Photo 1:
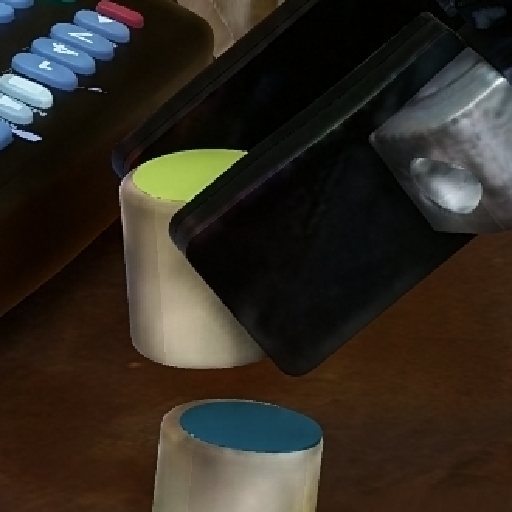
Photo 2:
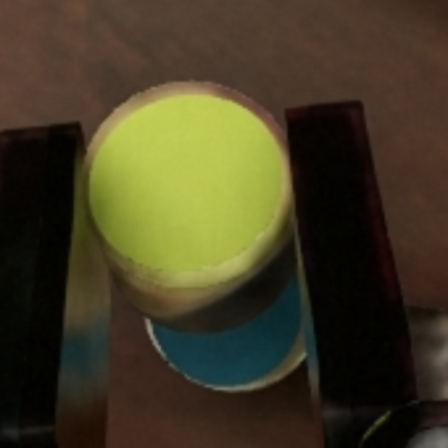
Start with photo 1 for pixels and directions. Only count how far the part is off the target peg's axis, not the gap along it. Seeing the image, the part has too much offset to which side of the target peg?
The left
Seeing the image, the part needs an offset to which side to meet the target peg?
The right
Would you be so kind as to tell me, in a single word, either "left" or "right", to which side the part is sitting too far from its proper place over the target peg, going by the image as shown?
left
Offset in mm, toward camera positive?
3.5 mm
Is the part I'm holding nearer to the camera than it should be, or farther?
It's nearer than it should be.
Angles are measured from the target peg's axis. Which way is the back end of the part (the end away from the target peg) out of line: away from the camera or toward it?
Toward it
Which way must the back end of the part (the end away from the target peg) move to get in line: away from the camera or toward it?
Away from the camera
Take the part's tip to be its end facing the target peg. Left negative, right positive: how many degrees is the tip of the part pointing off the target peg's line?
9°
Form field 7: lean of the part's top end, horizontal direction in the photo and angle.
Left, 9°
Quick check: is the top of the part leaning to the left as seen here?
Yes.
